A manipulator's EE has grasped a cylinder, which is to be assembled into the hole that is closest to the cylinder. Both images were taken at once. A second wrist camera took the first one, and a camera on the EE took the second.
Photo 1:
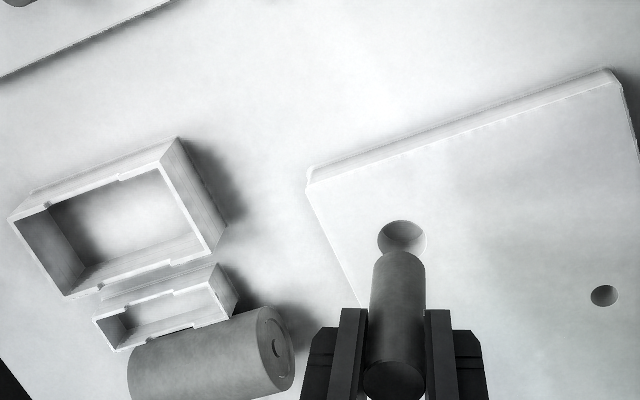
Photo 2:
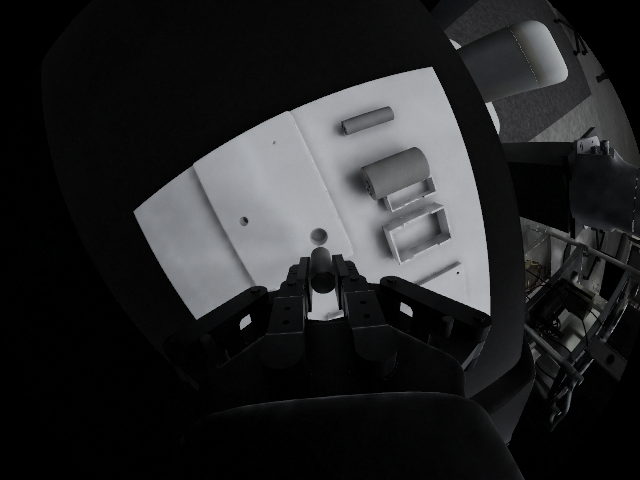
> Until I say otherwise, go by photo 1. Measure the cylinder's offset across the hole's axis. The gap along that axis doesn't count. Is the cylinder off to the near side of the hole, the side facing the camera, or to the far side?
near
